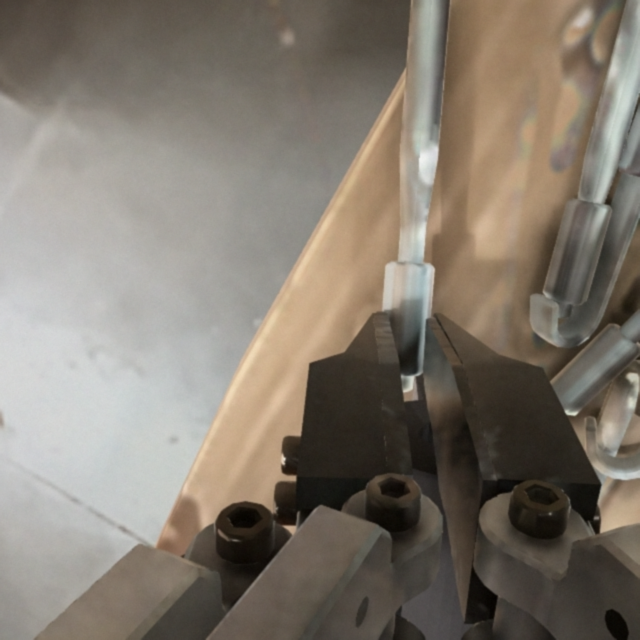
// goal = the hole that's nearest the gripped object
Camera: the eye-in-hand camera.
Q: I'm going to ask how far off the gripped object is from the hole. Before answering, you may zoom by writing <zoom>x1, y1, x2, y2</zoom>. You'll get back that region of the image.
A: <zoom>210, 210, 520, 520</zoom>
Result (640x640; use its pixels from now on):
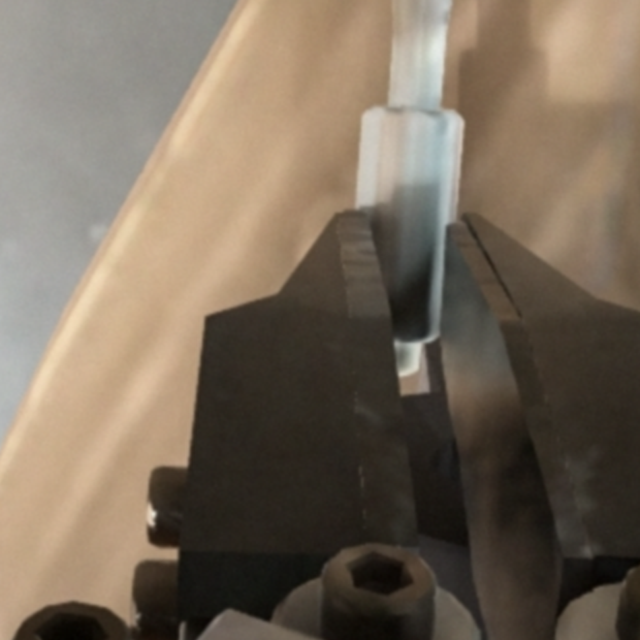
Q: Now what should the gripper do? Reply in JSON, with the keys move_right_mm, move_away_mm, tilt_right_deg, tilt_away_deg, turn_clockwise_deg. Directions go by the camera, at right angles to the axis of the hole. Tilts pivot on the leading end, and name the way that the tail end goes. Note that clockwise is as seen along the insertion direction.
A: {"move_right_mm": 9.6, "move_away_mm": -3.7, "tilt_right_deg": 1, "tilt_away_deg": -9, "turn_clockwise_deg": 0}
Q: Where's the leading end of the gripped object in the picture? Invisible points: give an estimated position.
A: (393, 372)
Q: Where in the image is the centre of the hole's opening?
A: (494, 464)
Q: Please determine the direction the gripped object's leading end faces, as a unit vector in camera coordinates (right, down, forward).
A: [-0.06, 0.99, 0.15]
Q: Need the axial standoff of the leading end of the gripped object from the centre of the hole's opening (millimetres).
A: 6 mm
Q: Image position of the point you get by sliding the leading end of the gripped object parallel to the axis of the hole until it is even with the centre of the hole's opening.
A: (387, 432)
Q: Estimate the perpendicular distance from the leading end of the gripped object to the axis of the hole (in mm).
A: 10 mm
